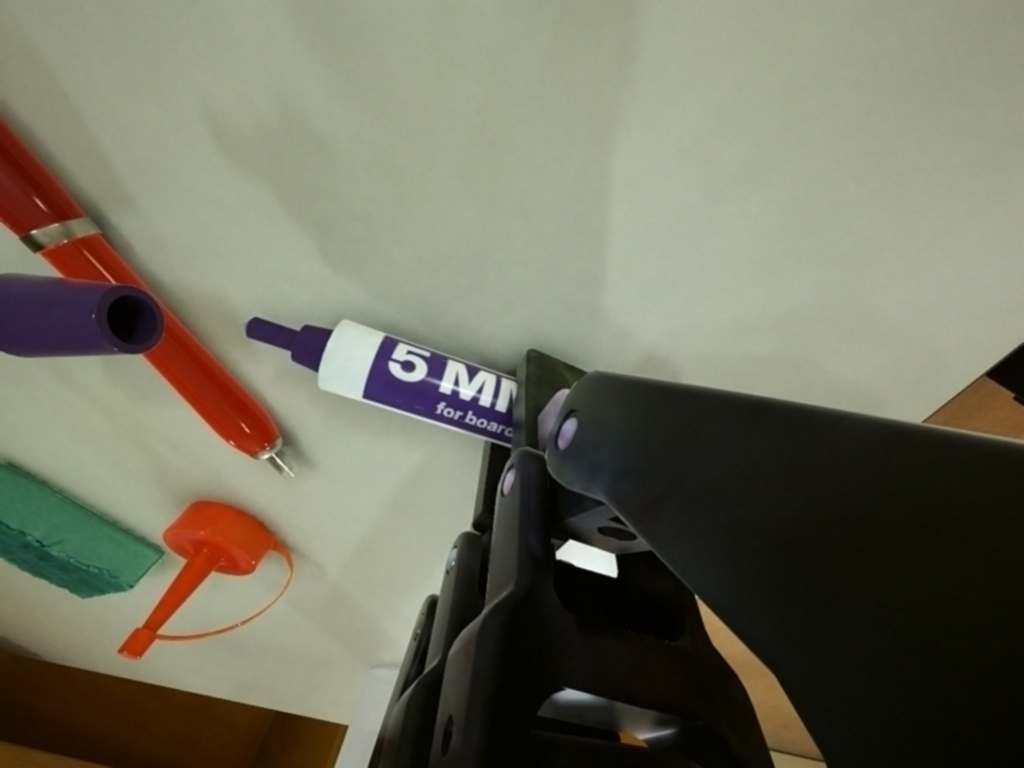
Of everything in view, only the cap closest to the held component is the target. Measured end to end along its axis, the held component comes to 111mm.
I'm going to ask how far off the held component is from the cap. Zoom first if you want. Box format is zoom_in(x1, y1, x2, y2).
zoom_in(0, 110, 470, 580)
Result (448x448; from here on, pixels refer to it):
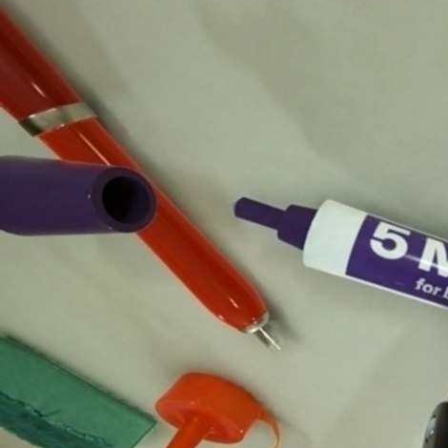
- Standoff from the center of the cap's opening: 0.0270 m
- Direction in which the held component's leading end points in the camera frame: [-0.92, -0.32, -0.24]
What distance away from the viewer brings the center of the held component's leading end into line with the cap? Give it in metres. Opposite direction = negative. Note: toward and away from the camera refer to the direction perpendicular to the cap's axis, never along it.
0.0037
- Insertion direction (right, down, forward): [-1.00, -0.04, -0.02]
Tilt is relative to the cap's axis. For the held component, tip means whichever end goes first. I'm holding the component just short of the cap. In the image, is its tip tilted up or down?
Up
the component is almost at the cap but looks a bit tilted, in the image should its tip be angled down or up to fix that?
its tip should be angled down.
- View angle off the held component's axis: 67 deg
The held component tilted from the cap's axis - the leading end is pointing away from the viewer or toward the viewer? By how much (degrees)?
Toward, 11 deg
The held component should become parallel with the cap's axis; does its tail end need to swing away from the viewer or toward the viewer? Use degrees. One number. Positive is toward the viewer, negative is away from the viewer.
11
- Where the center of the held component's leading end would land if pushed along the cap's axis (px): (111, 199)
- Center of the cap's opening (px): (127, 200)
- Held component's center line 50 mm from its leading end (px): (439, 272)
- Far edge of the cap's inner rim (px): (150, 201)
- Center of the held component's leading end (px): (231, 204)
